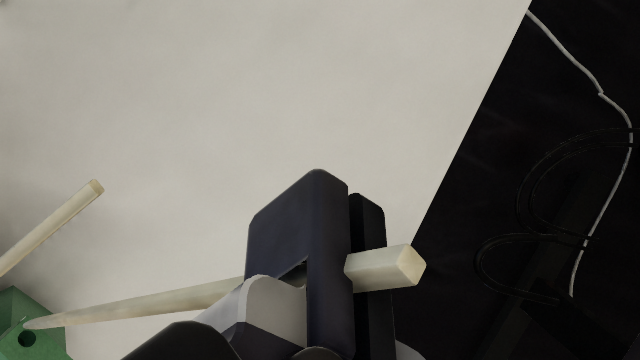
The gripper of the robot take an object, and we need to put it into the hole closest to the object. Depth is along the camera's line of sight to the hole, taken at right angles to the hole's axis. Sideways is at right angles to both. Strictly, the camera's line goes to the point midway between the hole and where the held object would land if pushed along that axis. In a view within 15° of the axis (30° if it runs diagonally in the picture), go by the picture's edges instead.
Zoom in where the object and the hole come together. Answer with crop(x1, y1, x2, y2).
crop(0, 260, 100, 360)
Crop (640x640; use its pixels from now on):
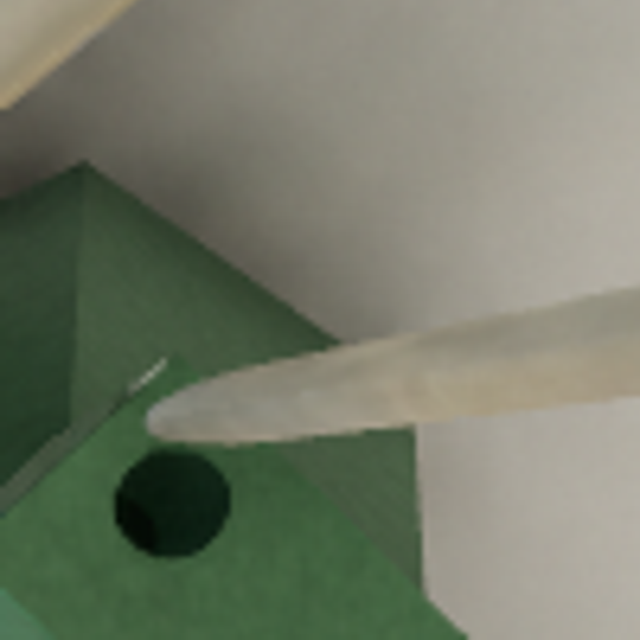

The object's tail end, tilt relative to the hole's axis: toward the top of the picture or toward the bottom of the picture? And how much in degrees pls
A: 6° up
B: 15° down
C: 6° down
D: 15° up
C

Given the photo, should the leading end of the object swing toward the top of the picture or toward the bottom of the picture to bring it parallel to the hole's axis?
Down

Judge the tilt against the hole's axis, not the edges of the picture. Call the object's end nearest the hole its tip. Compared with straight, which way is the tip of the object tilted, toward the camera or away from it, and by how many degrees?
Away from the camera, 3°
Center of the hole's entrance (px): (172, 503)
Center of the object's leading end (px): (162, 419)
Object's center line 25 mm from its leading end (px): (273, 401)
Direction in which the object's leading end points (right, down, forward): [-0.60, 0.21, 0.77]
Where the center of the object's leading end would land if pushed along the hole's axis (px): (161, 420)
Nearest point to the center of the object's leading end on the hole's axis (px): (173, 502)
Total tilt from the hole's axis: 7°
